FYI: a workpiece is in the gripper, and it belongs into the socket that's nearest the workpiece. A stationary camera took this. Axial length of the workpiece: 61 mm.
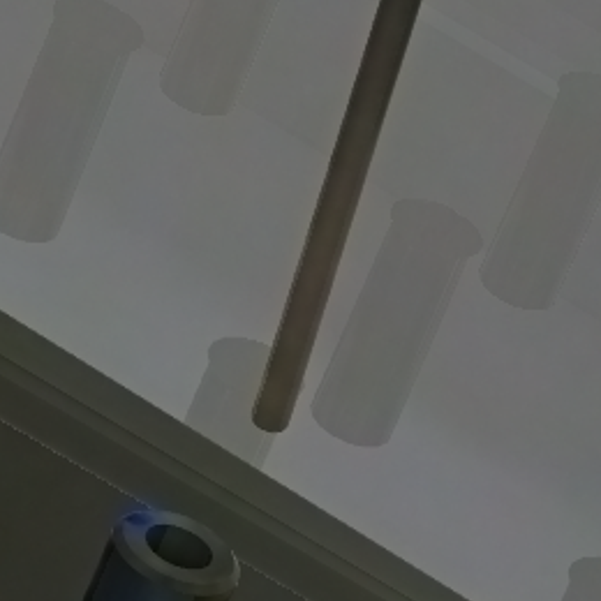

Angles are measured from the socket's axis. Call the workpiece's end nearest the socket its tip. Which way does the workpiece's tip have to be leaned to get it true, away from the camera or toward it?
Away
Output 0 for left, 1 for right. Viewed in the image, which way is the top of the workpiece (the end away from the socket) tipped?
0
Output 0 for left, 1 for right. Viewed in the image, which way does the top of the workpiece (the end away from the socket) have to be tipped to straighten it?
1
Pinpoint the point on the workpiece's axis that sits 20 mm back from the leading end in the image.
(375, 84)
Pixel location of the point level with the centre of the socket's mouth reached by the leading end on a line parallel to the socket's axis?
(220, 533)
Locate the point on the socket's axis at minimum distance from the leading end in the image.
(226, 436)
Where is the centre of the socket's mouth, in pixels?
(178, 547)
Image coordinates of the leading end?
(268, 423)
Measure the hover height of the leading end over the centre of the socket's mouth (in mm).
7.2 mm
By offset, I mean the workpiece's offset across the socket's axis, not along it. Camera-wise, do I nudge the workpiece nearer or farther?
nearer
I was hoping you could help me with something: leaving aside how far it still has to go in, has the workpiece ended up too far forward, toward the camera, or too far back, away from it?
back
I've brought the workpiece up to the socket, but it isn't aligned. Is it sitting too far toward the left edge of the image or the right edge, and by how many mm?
The right edge, 1.7 mm
